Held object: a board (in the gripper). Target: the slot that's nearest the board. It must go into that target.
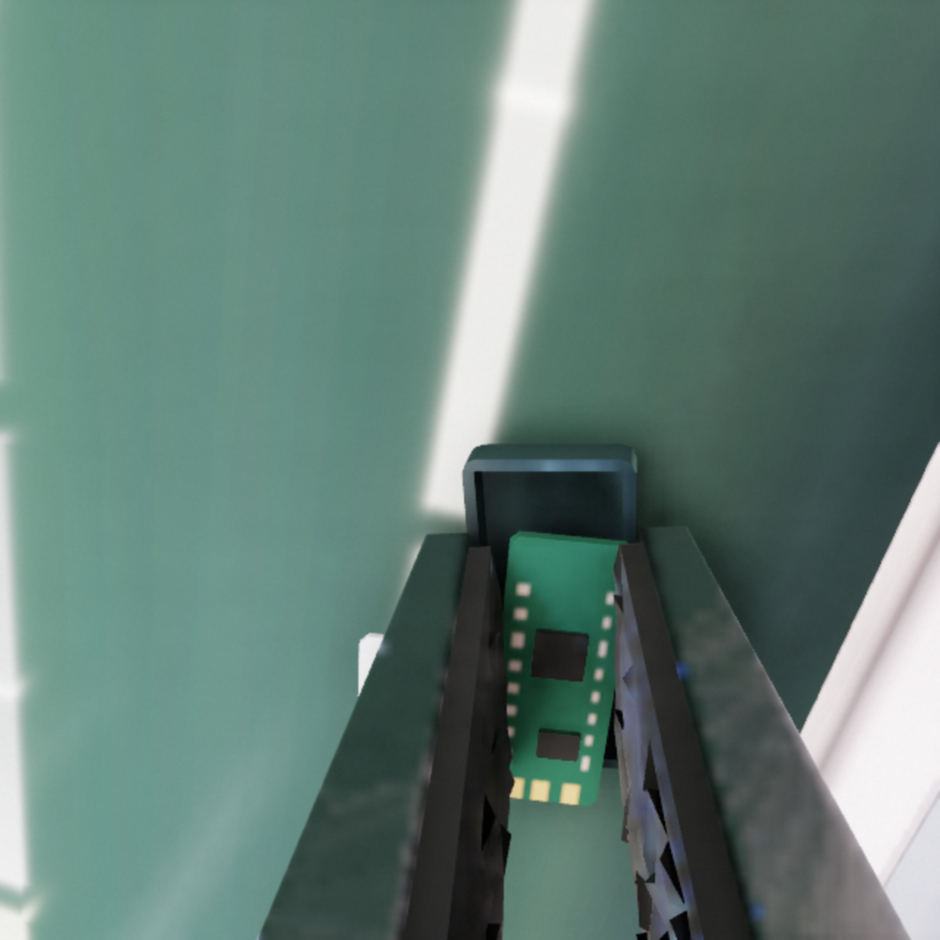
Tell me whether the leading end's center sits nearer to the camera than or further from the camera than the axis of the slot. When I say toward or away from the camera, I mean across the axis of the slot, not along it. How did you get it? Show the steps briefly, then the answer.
Leading end at (555, 672), slot at (553, 623)
Gap along the axis ≈ 1.3 mm
Pushed straight in, it lands at (557, 664)
Its miss has a component of 38.9 px further from the camera
Scale that way ≈ 8.82 px/mm
Offset = 38.9 / 8.82 = 4.4 mm
Answer: further
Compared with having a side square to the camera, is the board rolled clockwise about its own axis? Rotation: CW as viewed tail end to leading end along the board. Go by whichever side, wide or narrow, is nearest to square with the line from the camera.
yes
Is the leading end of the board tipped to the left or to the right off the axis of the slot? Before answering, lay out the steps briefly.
Leading end at (555, 672)
10 mm back along its center line: (558, 743)
If it were straight, that would be at (542, 745)
The difference has a component of 15.5 px to the right
At about 12.26 px/mm, that's 15.5 / 12.26 = 1.3 mm
Its tail end leans asin(1.3 / 10) = 7° that way, so its leading end points to the left
Answer: left
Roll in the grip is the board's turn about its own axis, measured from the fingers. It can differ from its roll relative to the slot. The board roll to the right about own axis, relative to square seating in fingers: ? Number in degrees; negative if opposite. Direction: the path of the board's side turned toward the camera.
8
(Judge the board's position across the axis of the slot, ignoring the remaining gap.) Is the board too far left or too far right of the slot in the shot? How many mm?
Right, 1.0 mm
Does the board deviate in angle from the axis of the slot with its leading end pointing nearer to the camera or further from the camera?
further
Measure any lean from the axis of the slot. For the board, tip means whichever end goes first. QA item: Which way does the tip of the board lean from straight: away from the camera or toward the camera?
The tip leans 3° away from the camera.
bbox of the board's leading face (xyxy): [485, 529, 636, 798]
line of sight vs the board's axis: 35°
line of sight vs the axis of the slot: 34°
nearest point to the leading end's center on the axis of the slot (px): (552, 631)
